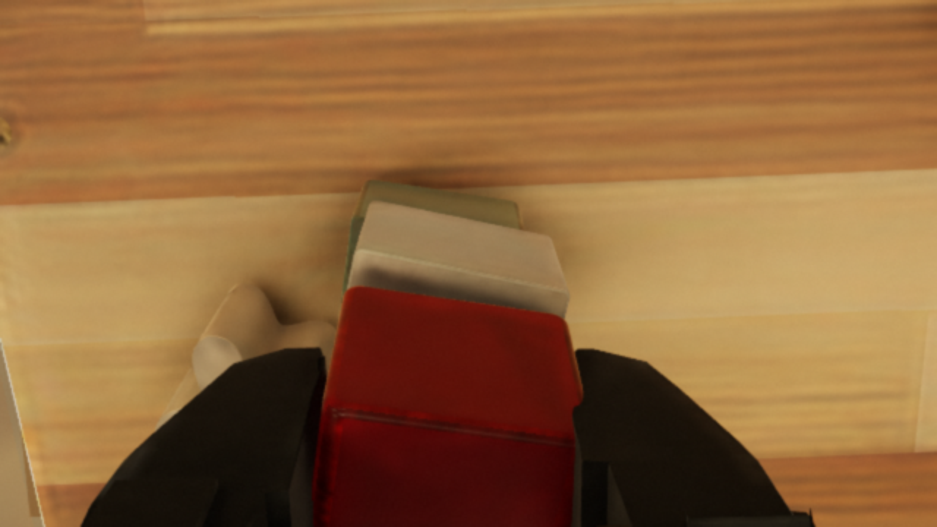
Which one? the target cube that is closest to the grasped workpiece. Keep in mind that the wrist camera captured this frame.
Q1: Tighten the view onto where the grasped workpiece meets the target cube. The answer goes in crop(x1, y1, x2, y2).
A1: crop(250, 47, 730, 527)
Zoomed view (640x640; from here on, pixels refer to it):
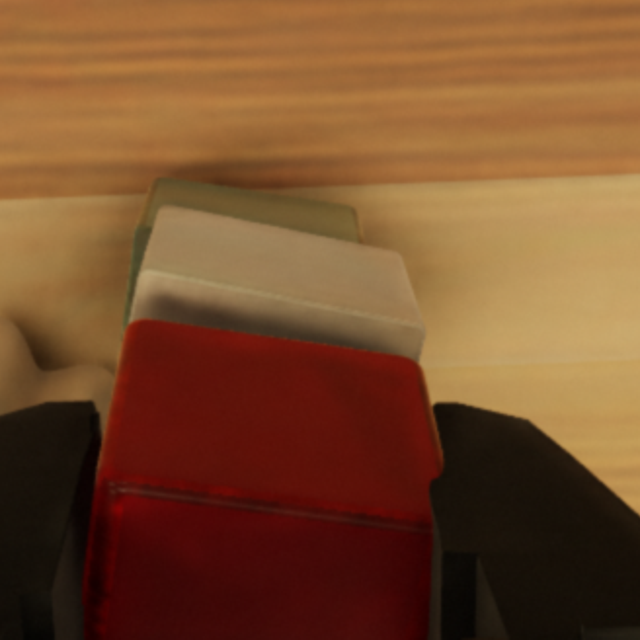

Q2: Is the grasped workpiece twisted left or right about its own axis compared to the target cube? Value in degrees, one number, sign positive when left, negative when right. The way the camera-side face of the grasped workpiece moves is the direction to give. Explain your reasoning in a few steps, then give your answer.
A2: Across its leading end, its midline runs from (111, 443) to (392, 480)
Matched to the target cube, that would run from (112, 437) to (390, 486)
So it's rolled about 3° left
Final answer: 3

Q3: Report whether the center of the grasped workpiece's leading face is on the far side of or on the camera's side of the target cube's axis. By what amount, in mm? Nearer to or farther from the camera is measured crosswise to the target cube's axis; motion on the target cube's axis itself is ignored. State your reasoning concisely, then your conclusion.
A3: Leading end at (253, 462), target cube at (255, 428)
Gap along the axis ≈ 4.3 mm
Pushed straight on, it lands at (253, 444)
Its miss has a component of 16.3 px away from the camera
Scale that way ≈ 8.78 px/mm
Offset = 16.3 / 8.78 = 1.9 mm
Final answer: Far side, 1.9 mm

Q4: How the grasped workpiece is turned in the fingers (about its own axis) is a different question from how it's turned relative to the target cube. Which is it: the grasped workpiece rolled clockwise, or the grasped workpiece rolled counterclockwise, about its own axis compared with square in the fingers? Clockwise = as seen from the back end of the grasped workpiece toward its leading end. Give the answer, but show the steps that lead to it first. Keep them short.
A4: Across its leading end, its midline runs from (111, 443) to (392, 480)
Square in the fingers, that would run from (111, 464) to (395, 459)
So it's rolled about 10° clockwise
Final answer: Clockwise

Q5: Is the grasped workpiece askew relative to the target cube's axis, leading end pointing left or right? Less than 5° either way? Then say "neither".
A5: neither

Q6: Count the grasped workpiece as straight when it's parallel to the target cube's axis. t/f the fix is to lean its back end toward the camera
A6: true

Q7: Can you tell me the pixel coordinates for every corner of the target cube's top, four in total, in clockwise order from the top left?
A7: (136, 267), (431, 326), (365, 578), (86, 525)

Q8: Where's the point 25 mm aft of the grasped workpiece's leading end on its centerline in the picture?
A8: (250, 620)

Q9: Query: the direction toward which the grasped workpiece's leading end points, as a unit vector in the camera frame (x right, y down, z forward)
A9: [-0.01, -0.43, 0.90]

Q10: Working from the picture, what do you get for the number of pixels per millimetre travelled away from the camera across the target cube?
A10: 8.8

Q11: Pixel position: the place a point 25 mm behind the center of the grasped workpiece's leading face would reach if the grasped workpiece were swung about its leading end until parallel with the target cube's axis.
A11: (249, 587)

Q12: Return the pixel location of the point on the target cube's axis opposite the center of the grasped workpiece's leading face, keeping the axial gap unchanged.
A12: (254, 445)
